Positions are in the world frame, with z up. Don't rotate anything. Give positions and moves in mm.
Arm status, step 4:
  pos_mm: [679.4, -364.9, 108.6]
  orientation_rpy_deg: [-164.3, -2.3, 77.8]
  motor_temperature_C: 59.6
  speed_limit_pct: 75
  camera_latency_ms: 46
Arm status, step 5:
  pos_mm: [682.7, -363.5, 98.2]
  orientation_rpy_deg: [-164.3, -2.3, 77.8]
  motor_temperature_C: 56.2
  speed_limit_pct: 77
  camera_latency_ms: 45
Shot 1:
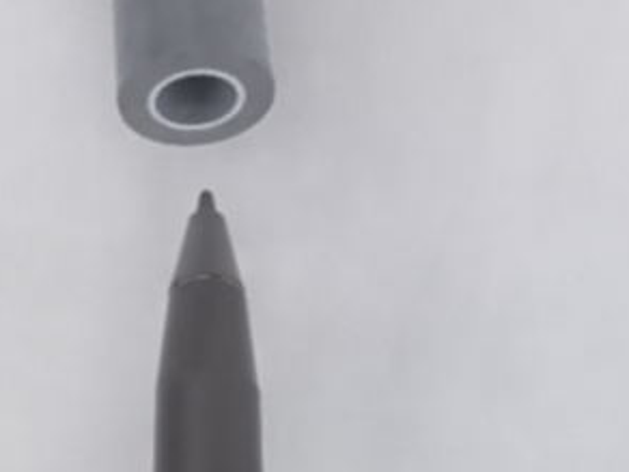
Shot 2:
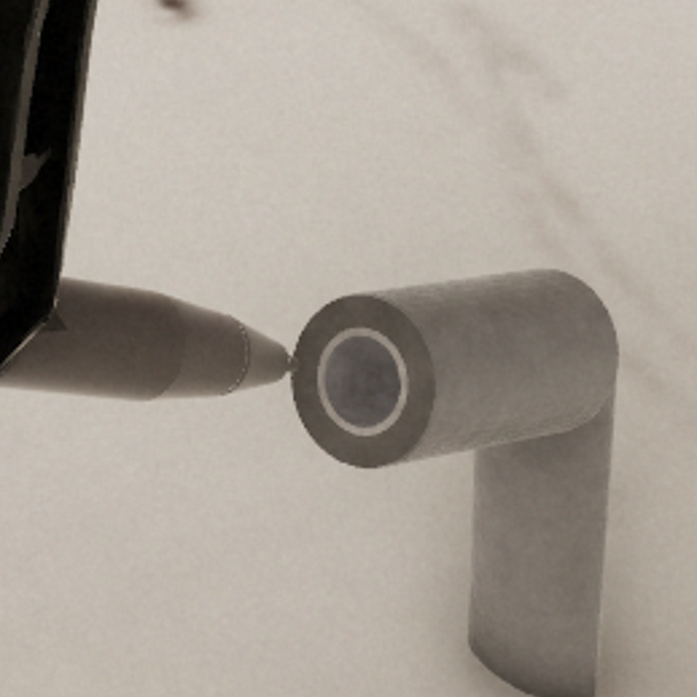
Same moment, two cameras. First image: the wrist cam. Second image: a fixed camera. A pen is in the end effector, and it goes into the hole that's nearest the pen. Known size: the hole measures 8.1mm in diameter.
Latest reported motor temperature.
56.2 C

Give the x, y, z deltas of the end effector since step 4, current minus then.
[3.3, 1.4, -10.4]
